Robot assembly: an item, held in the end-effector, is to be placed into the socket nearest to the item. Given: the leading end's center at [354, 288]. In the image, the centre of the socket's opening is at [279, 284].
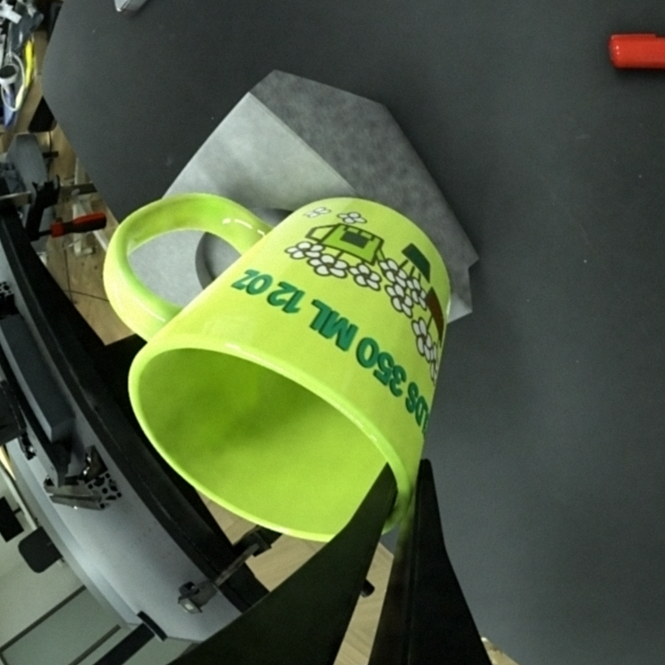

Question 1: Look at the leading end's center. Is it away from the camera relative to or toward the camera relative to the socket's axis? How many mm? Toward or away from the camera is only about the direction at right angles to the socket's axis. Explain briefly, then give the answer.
Leading end at [354, 288], socket at [279, 284]
Gap along the axis ≈ 11.2 mm
Pushed straight in, it lands at [357, 271]
Its miss has a component of 33.0 px toward the camera
Scale that way ≈ 1.52 px/mm
Offset = 33.0 / 1.52 = 21.7 mm
So: Toward, 21.7 mm

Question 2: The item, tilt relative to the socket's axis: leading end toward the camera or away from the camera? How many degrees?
Away, 10°

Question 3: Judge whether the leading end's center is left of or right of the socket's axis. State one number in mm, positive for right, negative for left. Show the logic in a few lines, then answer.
Leading end at [354, 288], socket at [279, 284]
Gap along the axis ≈ 11.2 mm
Pushed straight in, it lands at [357, 271]
Its miss has a component of 71.0 px right
Scale that way ≈ 2.12 px/mm
Offset = 71.0 / 2.12 = 33.5 mm
So: 33.5

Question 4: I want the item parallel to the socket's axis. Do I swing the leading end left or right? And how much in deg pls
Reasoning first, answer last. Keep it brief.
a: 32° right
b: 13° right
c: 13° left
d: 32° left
Leading end at [354, 288]
50 mm back along its center line: [312, 361]
If it were straight, that would be at [337, 385]
The difference has a component of 31.0 px left
At about 2.84 px/mm, that's 31.0 / 2.84 = 10.9 mm
Its rear end leans asin(10.9 / 50) = 13° that way, so its leading end points right
So: c
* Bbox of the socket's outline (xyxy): [195, 207, 371, 342]
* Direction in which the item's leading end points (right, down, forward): [0.28, -0.57, 0.78]
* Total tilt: 16°
